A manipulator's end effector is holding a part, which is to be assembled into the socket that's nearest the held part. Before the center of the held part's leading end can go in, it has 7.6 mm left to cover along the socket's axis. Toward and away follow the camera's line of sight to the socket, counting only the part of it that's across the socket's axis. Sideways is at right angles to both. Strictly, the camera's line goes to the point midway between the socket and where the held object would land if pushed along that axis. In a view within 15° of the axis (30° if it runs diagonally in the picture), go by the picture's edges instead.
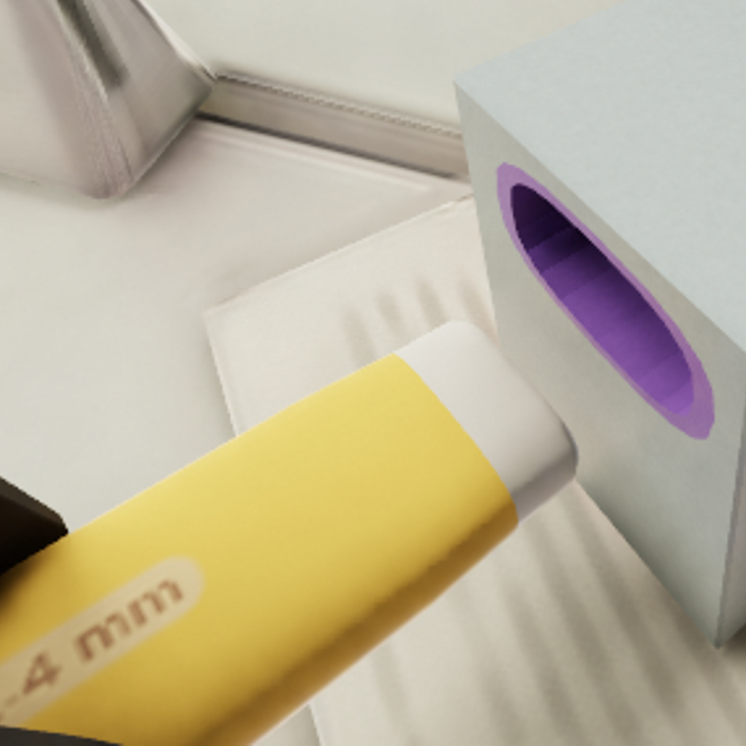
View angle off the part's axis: 71.8 degrees
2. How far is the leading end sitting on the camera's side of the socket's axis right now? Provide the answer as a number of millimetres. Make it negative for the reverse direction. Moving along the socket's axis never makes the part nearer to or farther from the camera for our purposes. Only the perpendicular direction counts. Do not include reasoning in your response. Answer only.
-18.8
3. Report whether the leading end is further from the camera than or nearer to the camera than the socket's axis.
Further
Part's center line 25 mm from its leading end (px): (320, 526)
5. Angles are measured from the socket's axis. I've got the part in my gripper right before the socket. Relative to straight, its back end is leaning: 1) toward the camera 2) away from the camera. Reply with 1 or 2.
1
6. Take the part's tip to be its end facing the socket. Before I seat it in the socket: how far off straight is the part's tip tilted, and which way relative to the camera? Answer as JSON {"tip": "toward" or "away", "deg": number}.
{"tip": "away", "deg": 4.4}
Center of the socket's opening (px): (595, 295)
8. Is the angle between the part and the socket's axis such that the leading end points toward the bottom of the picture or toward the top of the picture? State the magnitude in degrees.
0.1 degrees up
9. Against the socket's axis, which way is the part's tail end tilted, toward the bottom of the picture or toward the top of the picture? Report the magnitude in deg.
0.1 degrees down
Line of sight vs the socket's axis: 69.6 degrees
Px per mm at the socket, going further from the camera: 3.3
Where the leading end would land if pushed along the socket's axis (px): (570, 357)
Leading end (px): (519, 391)
